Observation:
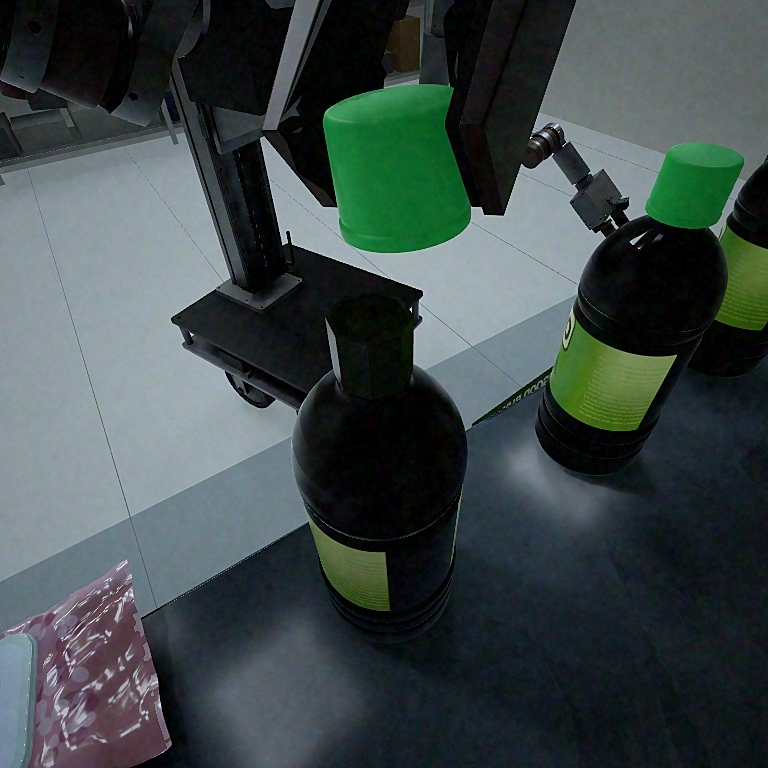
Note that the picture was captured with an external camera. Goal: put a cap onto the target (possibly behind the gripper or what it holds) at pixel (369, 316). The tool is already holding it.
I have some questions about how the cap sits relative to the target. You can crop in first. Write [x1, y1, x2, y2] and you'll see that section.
[240, 20, 630, 410]
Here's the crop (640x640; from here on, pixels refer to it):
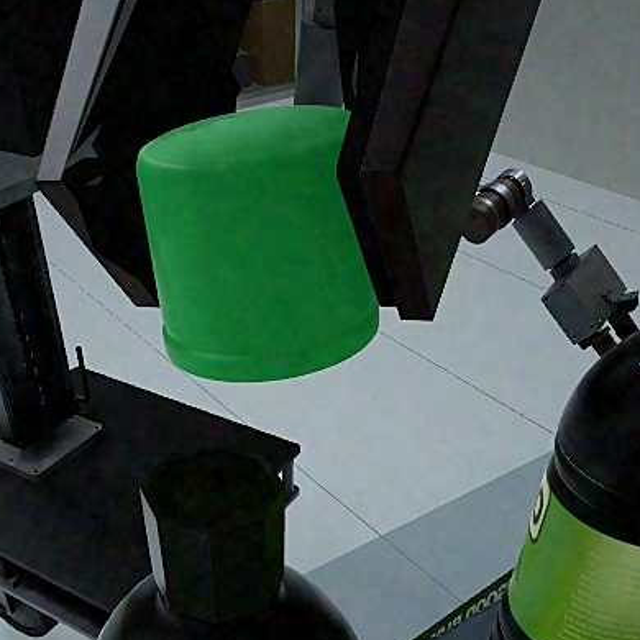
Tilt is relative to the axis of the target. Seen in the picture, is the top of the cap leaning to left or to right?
left
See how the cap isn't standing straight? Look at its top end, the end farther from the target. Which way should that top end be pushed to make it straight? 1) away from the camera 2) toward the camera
2
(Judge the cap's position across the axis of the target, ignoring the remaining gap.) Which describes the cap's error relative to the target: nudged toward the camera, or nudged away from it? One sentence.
It's nudged toward the camera.
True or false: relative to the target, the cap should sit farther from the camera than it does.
True
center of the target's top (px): [212, 486]
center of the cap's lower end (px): [271, 332]
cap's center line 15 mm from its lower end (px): [258, 221]
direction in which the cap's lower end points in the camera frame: [0.13, 0.73, 0.67]
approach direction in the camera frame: [0.04, 0.69, 0.72]
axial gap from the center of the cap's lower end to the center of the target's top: 28.9 mm
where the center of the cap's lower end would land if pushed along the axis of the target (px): [272, 493]
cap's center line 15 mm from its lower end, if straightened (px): [270, 222]
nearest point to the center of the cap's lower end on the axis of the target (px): [200, 326]
